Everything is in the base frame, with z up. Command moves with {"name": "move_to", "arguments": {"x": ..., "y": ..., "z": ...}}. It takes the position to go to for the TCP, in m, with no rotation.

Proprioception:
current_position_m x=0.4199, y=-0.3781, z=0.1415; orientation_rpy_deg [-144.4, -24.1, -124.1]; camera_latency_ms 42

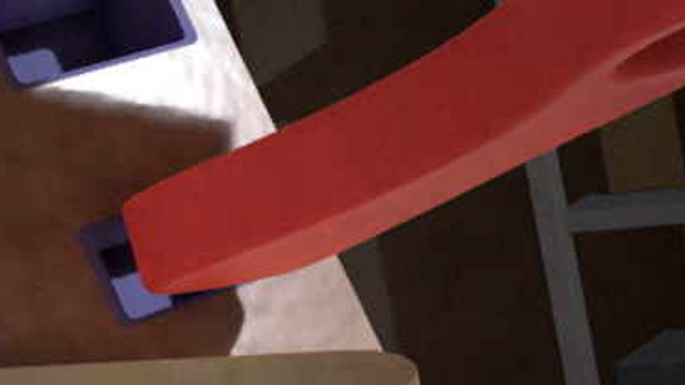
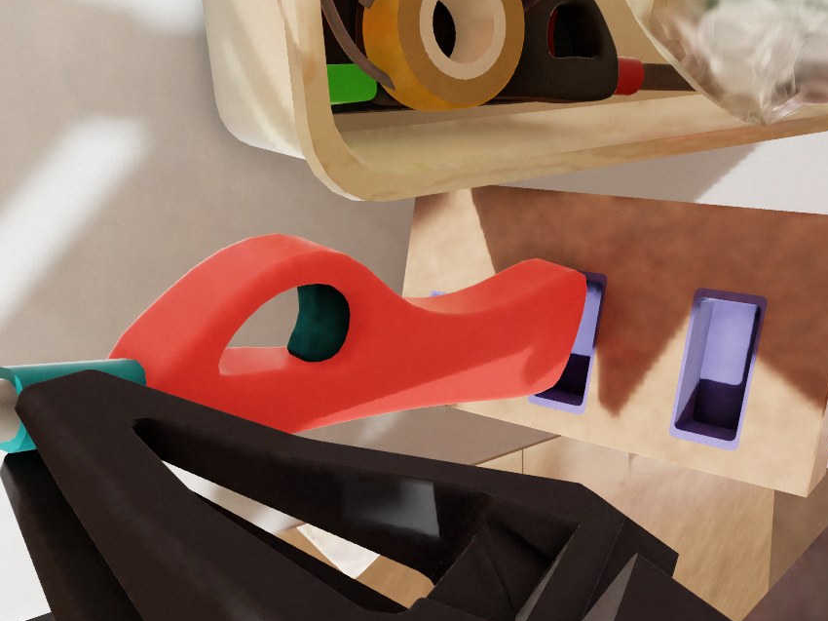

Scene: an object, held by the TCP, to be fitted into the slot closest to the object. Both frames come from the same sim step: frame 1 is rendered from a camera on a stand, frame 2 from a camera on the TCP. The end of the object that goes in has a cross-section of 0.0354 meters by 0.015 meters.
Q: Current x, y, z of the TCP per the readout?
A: x=0.4199, y=-0.3781, z=0.1415
